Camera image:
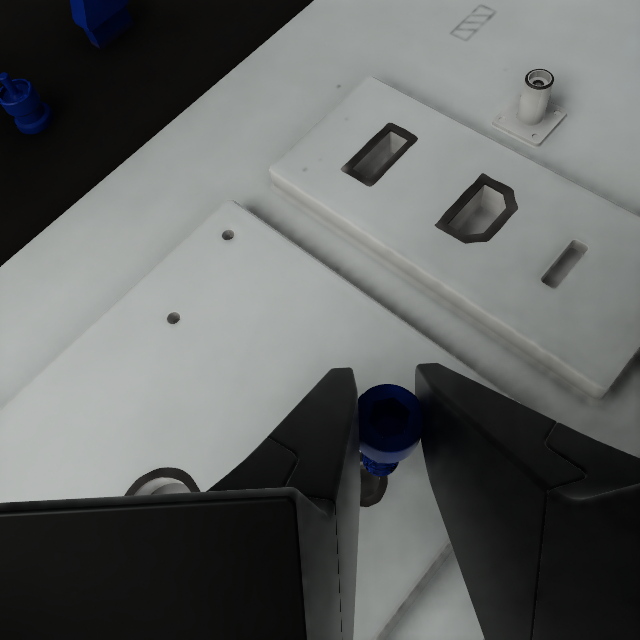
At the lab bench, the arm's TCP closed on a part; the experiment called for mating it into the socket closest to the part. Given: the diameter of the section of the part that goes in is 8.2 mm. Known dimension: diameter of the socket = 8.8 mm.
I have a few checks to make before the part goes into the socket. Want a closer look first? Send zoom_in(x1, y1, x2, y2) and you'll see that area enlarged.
zoom_in(330, 400, 460, 530)
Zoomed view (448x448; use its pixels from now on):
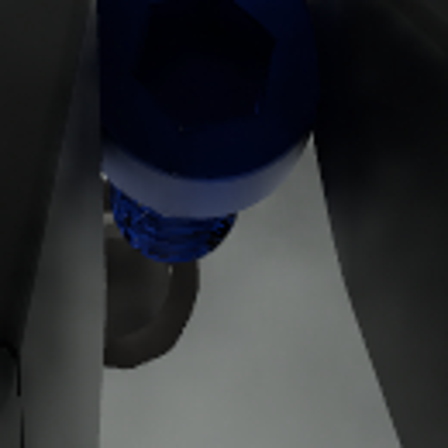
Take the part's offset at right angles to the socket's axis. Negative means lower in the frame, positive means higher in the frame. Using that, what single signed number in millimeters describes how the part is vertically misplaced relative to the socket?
+1.9 mm
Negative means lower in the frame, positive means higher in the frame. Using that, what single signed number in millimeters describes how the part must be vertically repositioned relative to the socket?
-1.9 mm
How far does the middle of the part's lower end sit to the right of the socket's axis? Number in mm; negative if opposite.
5.1
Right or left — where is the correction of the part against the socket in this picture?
Left
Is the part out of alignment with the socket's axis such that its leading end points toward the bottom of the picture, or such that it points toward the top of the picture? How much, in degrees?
1° down
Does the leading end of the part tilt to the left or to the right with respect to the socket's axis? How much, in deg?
5° left
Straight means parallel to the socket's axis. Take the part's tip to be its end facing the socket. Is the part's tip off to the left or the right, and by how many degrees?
The left, 5°
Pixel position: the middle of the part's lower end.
(173, 198)
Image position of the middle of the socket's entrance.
(106, 273)
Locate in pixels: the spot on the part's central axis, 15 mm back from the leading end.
(187, 131)
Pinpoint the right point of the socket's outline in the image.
(171, 271)
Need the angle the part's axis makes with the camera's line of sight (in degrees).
15
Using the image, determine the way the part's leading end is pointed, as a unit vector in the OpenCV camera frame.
[0.04, 0.46, 0.89]
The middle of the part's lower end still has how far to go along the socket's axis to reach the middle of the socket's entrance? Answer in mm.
Unclear from nearly end-on: roughly 7 to 22 mm. A side view would help.
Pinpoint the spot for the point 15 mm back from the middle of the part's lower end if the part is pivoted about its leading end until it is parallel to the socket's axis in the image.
(164, 137)
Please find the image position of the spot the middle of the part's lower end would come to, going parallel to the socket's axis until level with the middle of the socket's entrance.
(179, 243)
